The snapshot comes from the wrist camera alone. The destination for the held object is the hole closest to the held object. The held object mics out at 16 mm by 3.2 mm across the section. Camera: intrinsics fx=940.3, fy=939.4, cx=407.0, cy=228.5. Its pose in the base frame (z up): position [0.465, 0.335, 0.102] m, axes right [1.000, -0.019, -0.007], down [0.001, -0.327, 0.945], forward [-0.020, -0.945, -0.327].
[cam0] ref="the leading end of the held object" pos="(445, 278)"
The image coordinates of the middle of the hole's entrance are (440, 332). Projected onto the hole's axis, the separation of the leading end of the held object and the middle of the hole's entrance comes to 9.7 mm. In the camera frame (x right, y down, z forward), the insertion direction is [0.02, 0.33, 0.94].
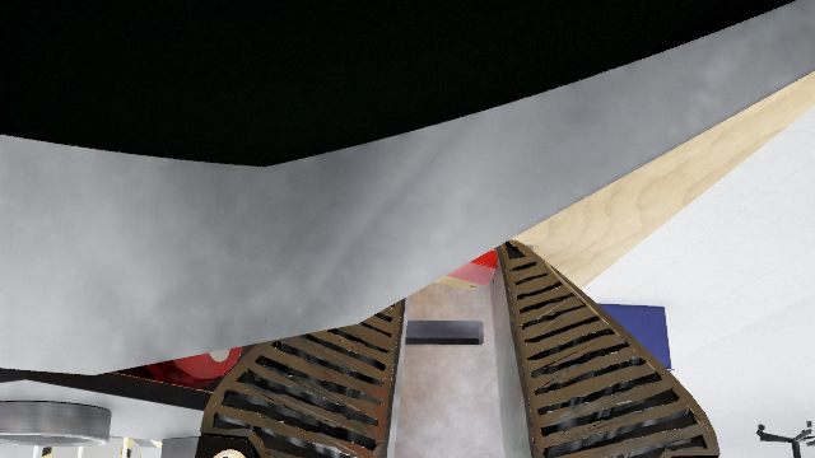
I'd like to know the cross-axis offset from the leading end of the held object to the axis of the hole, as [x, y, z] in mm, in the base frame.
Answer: [-1.0, 0.0, 8.8]
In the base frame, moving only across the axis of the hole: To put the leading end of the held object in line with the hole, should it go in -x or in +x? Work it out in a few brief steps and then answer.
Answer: Move right ≈ -1.0 mm, along [1.00, 0.00, -0.01]
Move down in the image ≈ 8.8 mm, along [0.01, 0.00, 1.00]
x: -1.0 × 1.0 + 8.8 × 0.01 = -0.9 mm
So: -x
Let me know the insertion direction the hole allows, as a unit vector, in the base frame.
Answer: [0.00, -1.00, 0.00]
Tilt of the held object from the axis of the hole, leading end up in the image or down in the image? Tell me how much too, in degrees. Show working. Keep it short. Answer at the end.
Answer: Leading end at (445, 278)
10 mm back along its center line: (448, 269)
If it were straight, that would be at (446, 264)
The difference has a component of 4.6 px down in the image
At about 5.02 px/mm, that's 4.6 / 5.02 = 0.9 mm
Its tail end leans asin(0.9 / 10) = 5° that way, so its leading end points up in the image
So: Up, 5 degrees
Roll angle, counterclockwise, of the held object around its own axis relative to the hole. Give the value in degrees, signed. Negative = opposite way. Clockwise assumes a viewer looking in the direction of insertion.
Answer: -14
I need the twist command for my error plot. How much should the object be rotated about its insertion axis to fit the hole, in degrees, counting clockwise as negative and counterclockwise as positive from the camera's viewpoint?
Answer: 14°
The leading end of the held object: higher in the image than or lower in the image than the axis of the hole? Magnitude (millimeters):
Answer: Higher, 8.8 mm
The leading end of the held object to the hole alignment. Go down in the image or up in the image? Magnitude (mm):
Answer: Down, 8.8 mm
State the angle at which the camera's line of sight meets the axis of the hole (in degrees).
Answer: 13 degrees
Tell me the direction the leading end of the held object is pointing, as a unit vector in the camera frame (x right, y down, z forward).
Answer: [-0.01, 0.24, 0.97]
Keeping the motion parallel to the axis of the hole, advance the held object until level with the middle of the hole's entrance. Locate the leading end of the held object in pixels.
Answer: (444, 291)
